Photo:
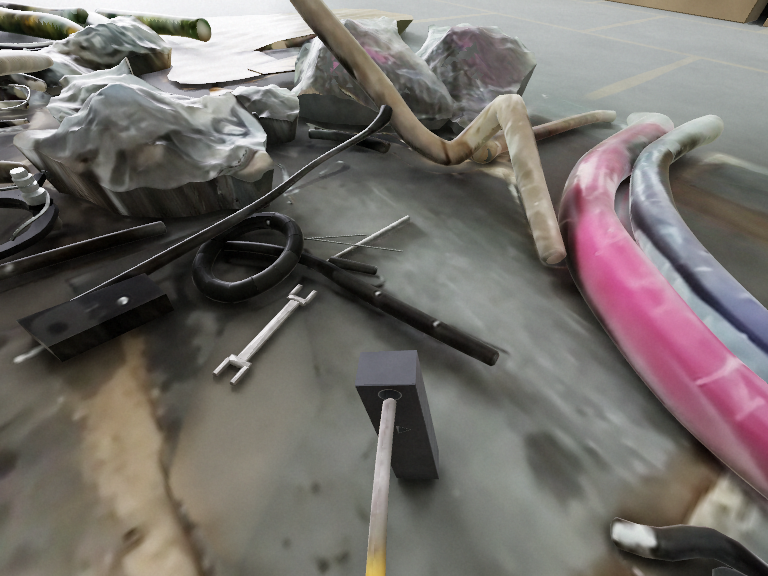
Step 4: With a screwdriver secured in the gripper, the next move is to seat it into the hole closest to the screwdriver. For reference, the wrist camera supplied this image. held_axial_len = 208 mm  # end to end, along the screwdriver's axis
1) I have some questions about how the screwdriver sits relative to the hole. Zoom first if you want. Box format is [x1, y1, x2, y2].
[320, 360, 450, 490]
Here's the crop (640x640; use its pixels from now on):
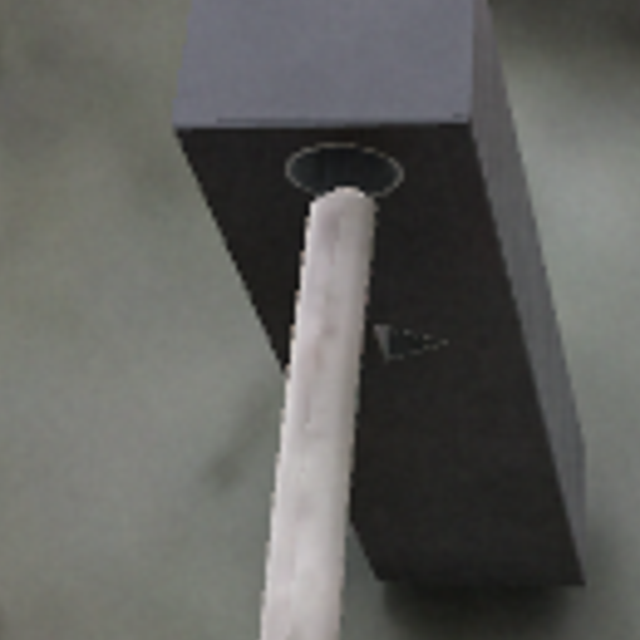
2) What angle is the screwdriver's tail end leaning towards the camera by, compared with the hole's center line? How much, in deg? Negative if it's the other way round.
-3
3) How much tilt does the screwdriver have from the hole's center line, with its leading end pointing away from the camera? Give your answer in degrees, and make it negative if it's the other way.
-3
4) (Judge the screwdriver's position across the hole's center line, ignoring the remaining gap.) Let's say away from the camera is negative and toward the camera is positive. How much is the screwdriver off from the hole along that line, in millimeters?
+10 mm
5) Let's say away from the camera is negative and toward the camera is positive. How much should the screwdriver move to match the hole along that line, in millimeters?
-10 mm
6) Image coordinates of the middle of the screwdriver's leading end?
(344, 196)
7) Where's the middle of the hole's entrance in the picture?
(343, 172)
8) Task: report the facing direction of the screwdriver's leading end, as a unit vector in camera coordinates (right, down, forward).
[0.10, -0.73, 0.68]
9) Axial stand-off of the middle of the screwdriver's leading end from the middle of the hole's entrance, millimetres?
8 mm
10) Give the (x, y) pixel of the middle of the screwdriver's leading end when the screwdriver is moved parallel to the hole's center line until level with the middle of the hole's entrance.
(352, 109)
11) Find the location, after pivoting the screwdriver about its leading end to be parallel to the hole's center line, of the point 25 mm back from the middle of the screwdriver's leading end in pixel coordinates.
(312, 540)
